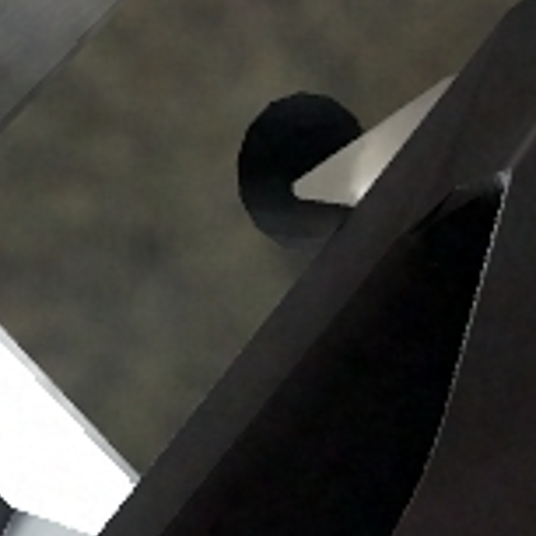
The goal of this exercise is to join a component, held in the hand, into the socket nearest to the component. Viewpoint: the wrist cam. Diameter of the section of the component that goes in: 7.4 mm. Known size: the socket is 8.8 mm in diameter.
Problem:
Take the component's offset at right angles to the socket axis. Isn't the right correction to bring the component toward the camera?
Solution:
No
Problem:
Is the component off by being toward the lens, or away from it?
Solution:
Toward the lens, 2.0 mm.
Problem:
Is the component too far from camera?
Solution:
No
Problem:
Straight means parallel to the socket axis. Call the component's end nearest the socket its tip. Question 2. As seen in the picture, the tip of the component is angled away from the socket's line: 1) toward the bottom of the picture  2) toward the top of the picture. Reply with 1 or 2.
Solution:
1
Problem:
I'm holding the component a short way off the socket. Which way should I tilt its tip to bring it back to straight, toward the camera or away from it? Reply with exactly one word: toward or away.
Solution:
toward
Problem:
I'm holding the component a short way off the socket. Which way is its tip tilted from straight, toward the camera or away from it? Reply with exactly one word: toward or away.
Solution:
away
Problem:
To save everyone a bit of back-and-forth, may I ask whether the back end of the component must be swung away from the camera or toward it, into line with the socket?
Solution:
Away
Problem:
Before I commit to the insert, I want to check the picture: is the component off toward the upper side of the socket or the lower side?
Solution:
It's off toward the lower side in the picture.
